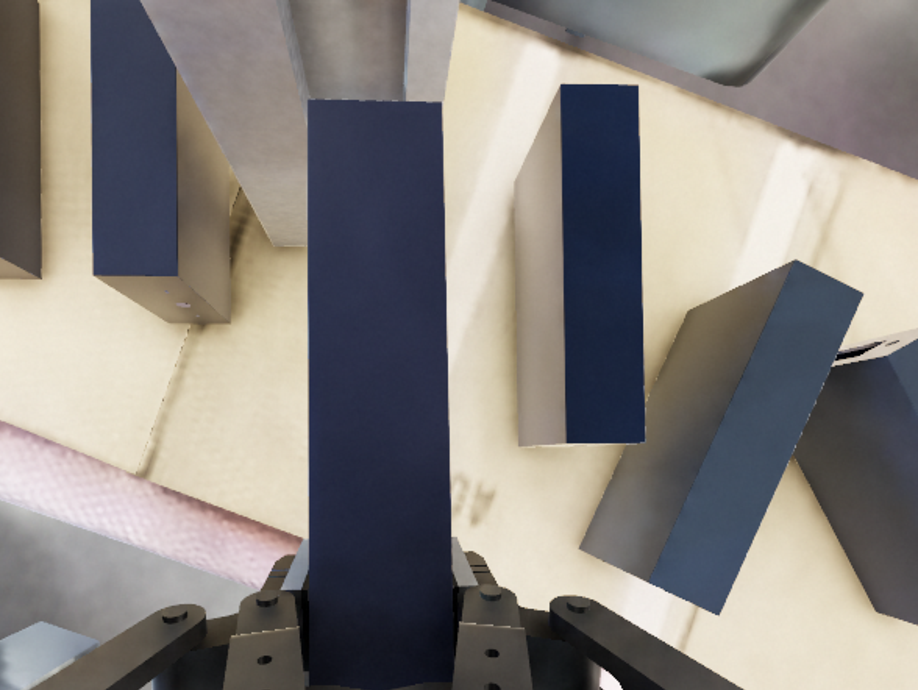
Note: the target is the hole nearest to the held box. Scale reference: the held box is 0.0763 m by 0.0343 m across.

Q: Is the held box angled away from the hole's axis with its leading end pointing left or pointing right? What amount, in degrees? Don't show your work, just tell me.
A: 0 degrees
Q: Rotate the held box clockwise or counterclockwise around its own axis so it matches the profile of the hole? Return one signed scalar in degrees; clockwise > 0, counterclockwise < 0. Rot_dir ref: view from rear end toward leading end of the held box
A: -1
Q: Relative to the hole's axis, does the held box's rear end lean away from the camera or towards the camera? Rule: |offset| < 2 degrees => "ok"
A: Towards
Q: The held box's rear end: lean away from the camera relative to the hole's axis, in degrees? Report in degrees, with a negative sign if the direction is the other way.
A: -3
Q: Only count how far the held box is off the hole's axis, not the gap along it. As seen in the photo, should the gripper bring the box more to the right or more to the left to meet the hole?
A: It should bring it more to the left.
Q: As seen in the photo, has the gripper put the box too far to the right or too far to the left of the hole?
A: It has put it too far to the right.
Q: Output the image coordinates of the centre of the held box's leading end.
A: [376, 188]
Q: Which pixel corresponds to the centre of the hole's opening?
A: [352, 89]
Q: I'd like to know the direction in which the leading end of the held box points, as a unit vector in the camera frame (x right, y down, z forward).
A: [-0.02, -1.00, 0.06]
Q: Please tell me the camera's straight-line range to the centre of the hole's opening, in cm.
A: 20.2 cm
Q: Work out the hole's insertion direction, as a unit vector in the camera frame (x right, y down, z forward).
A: [-0.02, -1.00, 0.02]
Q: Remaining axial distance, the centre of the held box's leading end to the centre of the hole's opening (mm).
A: 33.1 mm
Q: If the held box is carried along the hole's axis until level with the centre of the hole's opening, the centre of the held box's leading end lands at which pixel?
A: [374, 89]
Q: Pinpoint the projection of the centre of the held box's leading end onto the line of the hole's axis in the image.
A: [354, 189]
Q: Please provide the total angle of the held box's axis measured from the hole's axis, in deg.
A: 3 degrees
